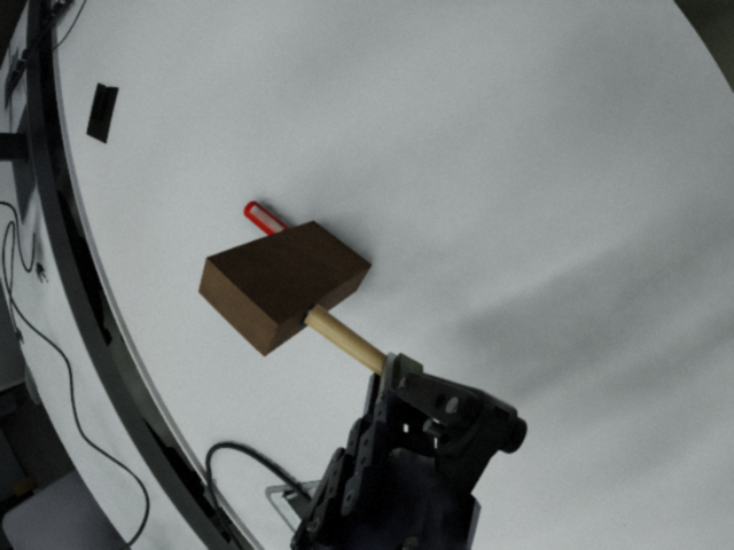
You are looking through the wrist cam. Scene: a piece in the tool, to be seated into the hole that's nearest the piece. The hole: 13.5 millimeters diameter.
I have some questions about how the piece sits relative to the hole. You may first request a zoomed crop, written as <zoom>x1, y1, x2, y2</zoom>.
<zoom>260, 260, 380, 380</zoom>
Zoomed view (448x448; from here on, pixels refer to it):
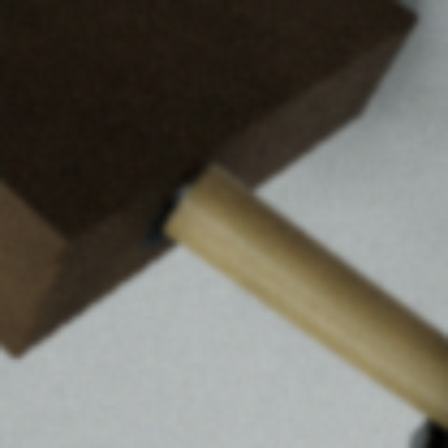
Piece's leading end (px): [190, 198]
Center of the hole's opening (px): [175, 211]
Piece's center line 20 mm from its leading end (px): [297, 277]
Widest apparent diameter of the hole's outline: 86 px
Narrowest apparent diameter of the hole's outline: 22 px
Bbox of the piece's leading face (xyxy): [164, 164, 216, 232]
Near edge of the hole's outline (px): [166, 204]
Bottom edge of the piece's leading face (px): [165, 232]
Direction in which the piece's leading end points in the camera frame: [-0.81, -0.58, 0.08]
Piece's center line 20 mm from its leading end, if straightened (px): [291, 282]
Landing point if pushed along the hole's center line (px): [178, 188]
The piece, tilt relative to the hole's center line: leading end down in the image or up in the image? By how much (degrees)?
3.5° down
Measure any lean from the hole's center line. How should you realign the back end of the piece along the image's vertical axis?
Tilt it down
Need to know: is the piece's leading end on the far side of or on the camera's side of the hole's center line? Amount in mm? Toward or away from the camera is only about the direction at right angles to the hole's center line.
Hard to tell from this view: probably between 15 mm to the camera's side and 3 mm to the camera's side. I'd look again from closer, or from another side.
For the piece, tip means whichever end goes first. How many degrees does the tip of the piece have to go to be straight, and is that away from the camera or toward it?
6.4°, away from the camera
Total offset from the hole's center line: 8 mm
